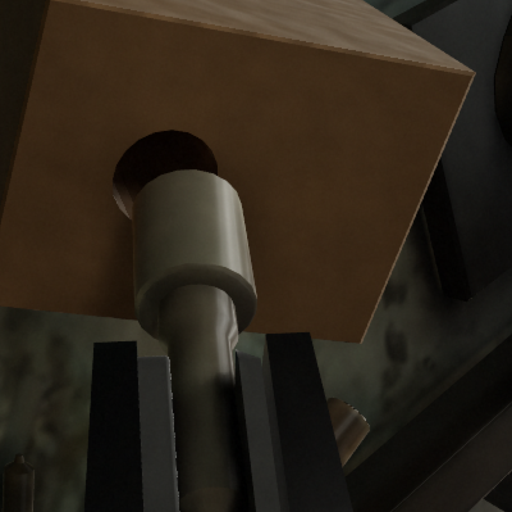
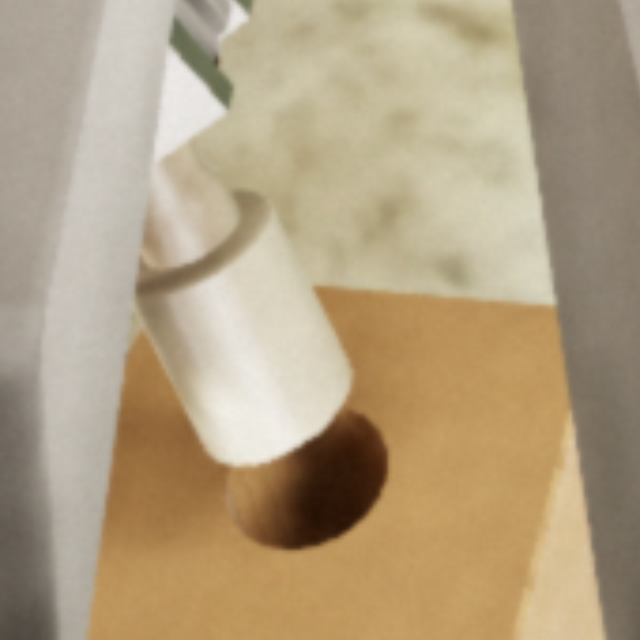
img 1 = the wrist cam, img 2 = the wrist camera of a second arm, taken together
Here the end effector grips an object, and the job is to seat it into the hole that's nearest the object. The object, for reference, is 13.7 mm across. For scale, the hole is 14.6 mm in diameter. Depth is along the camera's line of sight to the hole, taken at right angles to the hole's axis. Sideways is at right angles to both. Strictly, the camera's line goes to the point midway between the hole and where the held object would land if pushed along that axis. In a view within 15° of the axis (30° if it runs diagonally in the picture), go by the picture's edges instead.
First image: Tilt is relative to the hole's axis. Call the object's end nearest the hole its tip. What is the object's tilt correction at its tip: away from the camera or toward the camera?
The tip needs 5.5° away from the camera.

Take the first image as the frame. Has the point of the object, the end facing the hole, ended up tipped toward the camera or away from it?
Toward the camera

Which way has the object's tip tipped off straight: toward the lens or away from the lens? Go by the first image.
Toward the lens, by 5.5°.

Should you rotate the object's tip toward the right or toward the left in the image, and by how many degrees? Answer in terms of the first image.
Toward the left, 15.3°
